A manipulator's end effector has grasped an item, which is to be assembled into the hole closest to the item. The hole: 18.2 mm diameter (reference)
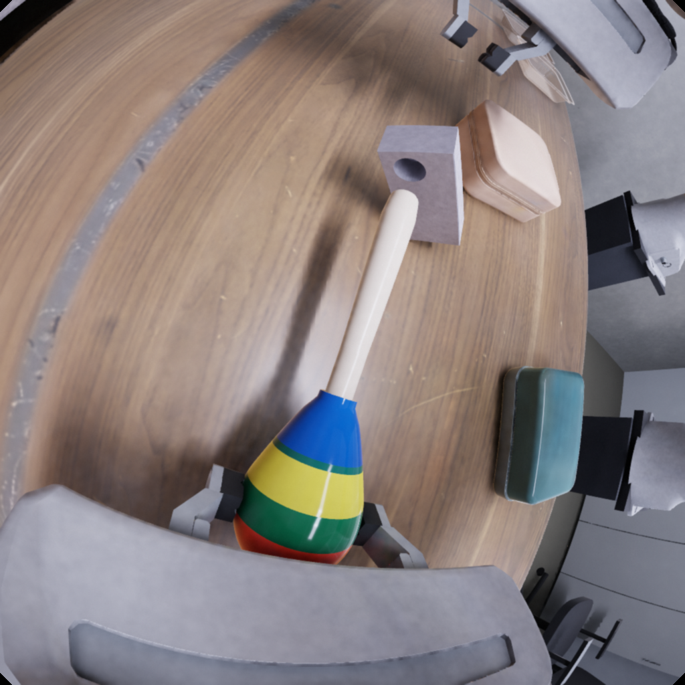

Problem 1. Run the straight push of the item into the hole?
No. Swing the item's rear end 7 deg towards the camera, pivoting on its leading end. Move the item 1.6 mm left and 4.0 mm away from the camera. Then push it straight in.
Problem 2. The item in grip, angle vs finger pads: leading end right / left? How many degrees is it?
left, 1 deg
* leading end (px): [405, 195]
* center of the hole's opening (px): [409, 170]
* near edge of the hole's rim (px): [412, 159]
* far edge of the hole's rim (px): [406, 180]
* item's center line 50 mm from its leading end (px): [376, 283]
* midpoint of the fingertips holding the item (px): [296, 495]
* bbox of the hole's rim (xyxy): [393, 158, 426, 181]
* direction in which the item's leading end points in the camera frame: [0.33, -0.94, 0.10]
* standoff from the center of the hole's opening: 22.6 mm
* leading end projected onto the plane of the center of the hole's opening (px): [413, 166]
